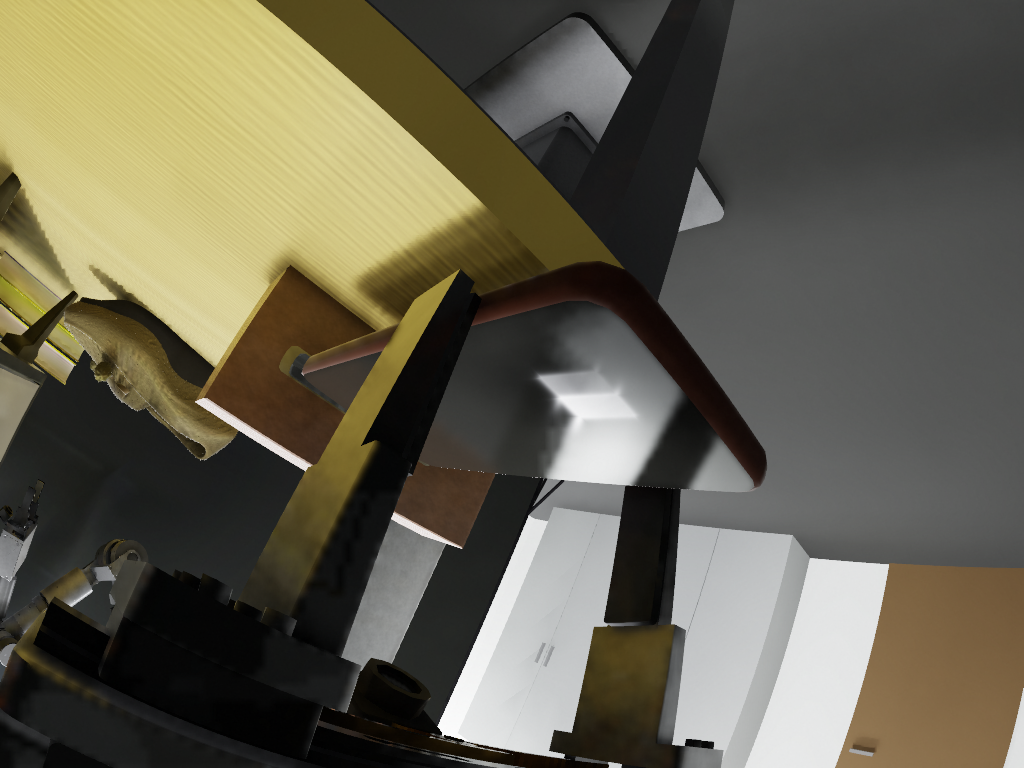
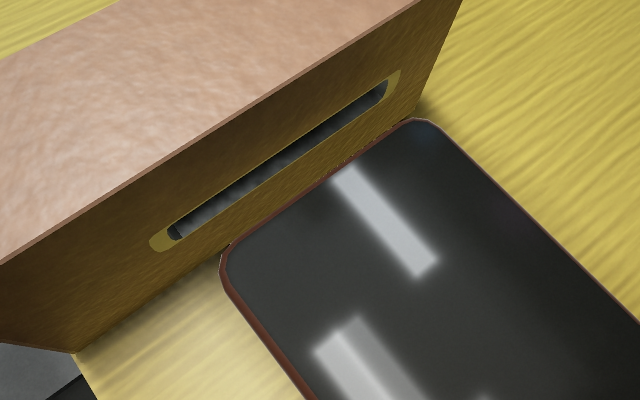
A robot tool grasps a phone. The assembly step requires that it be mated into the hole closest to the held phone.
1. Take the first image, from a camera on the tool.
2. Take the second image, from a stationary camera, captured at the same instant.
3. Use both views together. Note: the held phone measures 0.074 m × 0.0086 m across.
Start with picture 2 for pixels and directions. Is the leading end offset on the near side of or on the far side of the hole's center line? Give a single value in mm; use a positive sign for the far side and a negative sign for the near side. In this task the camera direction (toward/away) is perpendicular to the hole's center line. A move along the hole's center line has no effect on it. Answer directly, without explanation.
-3.5

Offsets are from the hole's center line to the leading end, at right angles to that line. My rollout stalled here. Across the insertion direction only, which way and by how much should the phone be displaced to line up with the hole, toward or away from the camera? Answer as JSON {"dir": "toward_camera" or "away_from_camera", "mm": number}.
{"dir": "away_from_camera", "mm": 3.5}

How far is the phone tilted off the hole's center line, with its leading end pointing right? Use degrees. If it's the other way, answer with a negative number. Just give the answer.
0

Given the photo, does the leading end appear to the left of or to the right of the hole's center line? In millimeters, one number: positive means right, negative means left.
2.4

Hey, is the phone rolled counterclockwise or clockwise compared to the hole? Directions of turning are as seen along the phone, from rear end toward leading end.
Clockwise
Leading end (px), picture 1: (369, 415)
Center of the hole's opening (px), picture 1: (363, 409)
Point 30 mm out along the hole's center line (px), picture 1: (393, 407)
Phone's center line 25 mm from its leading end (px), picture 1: (395, 414)
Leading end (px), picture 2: (320, 180)
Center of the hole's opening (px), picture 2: (287, 156)
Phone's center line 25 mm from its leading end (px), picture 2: (382, 251)
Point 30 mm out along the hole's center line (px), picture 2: (356, 235)
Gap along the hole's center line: 12.9 mm
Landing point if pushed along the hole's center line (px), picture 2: (290, 147)
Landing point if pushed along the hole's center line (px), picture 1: (357, 415)
